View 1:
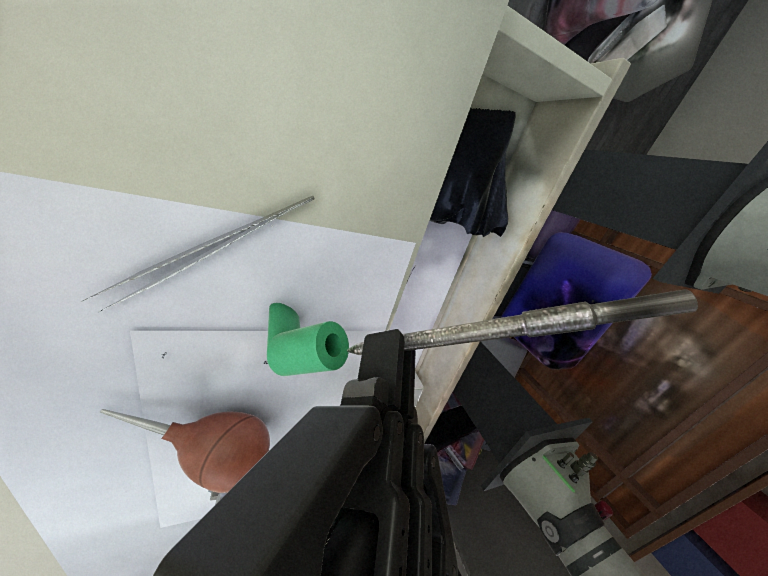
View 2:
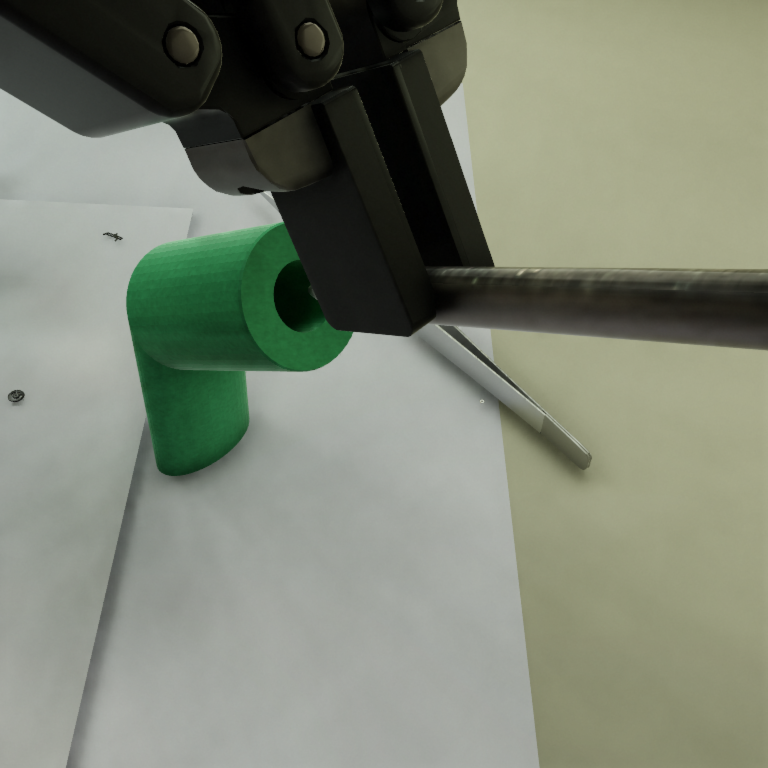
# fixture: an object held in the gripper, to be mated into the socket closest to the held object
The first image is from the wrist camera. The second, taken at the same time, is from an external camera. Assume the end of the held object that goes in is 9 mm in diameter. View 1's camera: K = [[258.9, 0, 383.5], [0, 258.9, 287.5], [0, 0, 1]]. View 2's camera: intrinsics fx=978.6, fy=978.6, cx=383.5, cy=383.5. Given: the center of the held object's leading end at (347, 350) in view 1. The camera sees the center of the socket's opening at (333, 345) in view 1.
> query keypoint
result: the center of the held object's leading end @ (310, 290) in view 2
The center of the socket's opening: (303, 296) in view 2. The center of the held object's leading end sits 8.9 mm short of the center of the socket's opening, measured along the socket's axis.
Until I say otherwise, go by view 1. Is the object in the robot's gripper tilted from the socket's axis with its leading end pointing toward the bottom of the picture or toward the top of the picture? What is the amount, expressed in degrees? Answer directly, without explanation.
0.8° up
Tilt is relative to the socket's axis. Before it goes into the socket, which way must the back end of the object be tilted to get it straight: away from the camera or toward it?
The back end must be tilted 5.4° toward the camera.
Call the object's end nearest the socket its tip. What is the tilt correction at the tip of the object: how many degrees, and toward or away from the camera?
5.4° away from the camera
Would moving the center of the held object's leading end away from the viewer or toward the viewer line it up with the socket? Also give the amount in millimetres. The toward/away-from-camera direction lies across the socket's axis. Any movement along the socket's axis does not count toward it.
2 mm toward
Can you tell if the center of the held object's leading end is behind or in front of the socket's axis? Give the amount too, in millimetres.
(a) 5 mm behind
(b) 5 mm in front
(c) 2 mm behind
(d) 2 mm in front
c
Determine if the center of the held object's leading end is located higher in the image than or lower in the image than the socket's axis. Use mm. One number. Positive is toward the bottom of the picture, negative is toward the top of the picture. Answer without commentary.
+5
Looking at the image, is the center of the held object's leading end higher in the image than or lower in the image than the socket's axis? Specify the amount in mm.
5 mm lower
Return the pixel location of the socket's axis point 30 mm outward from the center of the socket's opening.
(373, 337)
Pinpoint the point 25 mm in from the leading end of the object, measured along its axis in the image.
(384, 345)
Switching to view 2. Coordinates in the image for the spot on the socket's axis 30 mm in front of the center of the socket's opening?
(407, 288)
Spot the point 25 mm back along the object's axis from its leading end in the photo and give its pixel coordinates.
(395, 293)
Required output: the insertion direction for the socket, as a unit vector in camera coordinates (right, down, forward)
[-0.67, -0.02, 0.74]
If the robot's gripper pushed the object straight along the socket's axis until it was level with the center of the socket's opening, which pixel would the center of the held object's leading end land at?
(282, 292)
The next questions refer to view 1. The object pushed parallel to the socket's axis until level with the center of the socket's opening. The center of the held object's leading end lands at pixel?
(336, 352)
